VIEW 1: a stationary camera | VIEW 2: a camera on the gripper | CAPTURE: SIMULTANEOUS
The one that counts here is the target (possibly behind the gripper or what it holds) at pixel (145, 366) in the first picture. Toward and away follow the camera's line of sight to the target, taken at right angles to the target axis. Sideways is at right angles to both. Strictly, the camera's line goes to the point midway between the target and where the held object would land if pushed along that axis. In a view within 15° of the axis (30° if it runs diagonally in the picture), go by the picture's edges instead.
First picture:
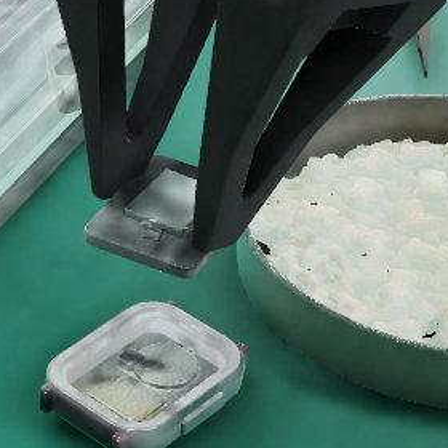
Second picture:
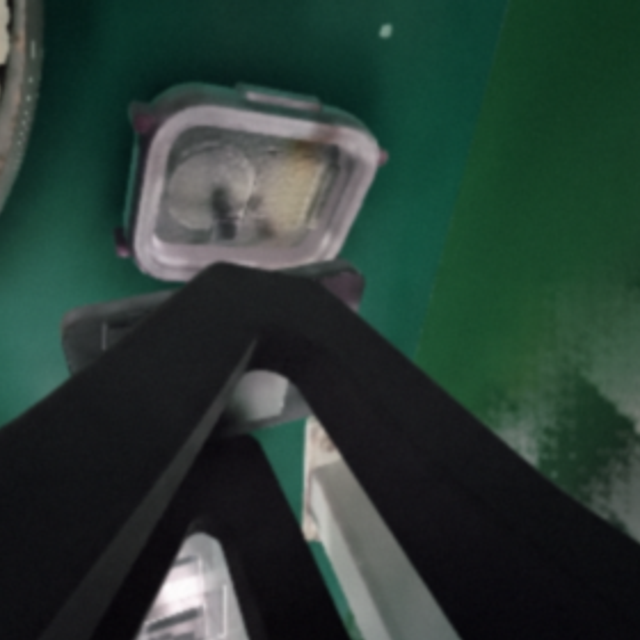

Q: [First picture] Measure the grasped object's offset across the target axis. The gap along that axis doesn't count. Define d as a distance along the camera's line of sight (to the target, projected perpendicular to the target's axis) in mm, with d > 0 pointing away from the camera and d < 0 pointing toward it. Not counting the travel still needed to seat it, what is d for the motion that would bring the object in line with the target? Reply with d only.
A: -16.9
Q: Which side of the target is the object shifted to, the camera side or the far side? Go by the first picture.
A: The far side, 16.9 mm.
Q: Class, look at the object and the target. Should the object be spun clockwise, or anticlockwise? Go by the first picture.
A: clockwise
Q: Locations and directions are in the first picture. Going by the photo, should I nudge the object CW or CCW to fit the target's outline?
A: Nudge it 14° CW.
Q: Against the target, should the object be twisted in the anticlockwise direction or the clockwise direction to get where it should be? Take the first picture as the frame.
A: clockwise
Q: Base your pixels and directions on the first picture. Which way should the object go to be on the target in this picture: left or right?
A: left
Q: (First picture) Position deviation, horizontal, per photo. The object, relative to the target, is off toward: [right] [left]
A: Right
